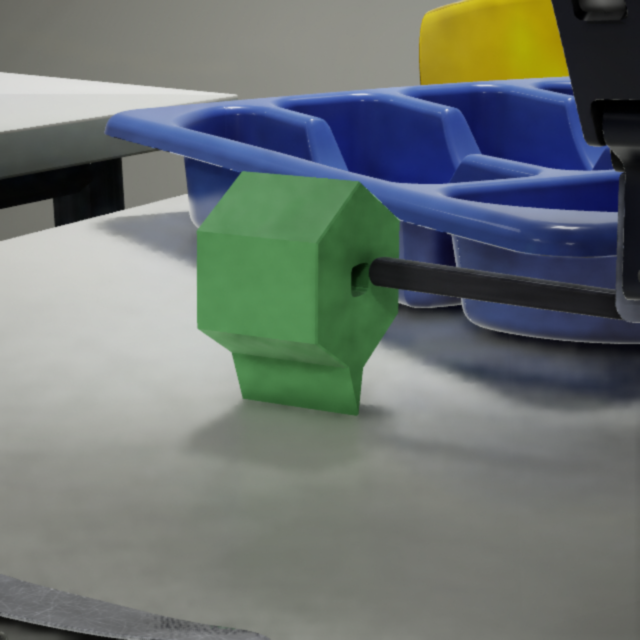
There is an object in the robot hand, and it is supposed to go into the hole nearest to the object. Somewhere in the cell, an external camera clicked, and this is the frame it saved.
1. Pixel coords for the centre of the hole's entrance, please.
x=359, y=279
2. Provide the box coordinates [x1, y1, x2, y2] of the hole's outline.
[351, 262, 368, 297]
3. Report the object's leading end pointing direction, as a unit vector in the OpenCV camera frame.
[-0.87, -0.15, 0.47]
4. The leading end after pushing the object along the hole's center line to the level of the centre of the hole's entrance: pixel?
x=367, y=269
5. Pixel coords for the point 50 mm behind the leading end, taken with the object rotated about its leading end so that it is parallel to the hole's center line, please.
x=536, y=288
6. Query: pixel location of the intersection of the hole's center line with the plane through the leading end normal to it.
x=366, y=280
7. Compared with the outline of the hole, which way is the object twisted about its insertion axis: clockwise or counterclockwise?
It's twisted clockwise.
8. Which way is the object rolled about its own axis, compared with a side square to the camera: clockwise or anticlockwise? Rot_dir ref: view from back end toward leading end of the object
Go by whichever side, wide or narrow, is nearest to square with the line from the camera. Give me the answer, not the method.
anticlockwise
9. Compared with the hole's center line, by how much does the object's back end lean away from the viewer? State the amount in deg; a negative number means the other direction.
+0.7
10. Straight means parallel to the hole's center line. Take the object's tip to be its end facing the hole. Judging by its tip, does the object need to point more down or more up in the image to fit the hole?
down
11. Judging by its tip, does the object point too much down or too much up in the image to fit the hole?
up
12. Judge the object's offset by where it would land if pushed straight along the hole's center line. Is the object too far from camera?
Yes
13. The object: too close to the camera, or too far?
Too far
